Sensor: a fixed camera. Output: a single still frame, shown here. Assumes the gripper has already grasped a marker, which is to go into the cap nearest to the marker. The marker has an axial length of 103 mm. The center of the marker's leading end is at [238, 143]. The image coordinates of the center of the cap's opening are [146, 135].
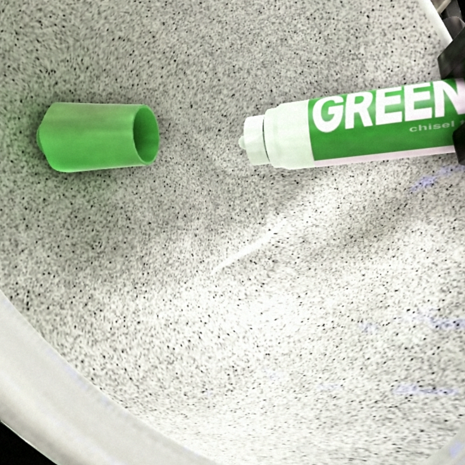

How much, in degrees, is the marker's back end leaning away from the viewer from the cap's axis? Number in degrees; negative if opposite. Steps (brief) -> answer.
If it were straight, the marker would be seen about 77° from end-on
It's seen about 72° from end-on
Its back end leans 77 - 72 = 5° toward the viewer, so its leading end points away from the viewer
Final answer: -5
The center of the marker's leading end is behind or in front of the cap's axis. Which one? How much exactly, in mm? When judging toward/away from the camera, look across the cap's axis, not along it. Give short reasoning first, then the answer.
Leading end at [238, 143], cap at [146, 135]
Gap along the axis ≈ 22.7 mm
Pushed straight in, it lands at [160, 145]
Its miss has a component of 12.9 px away from the viewer
Scale that way ≈ 1.61 px/mm
Offset = 12.9 / 1.61 = 8.0 mm
Final answer: 8.0 mm behind
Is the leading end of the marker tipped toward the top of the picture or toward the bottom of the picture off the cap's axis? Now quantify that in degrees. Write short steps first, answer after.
Leading end at [238, 143]
50 mm back along its center line: [428, 119]
If it were straight, that would be at [425, 136]
The difference has a component of 17.6 px toward the top of the picture
At about 3.93 px/mm, that's 17.6 / 3.93 = 4.5 mm
Its back end leans asin(4.5 / 50) = 5° that way, so its leading end points toward the bottom of the picture
Final answer: 5 degrees down
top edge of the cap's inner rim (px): [144, 107]
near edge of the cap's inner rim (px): [133, 135]
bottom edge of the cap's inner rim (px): [148, 162]
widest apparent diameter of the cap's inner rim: 55 px
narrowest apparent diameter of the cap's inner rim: 25 px
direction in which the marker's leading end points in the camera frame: [-0.97, 0.11, 0.21]
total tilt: 8 degrees
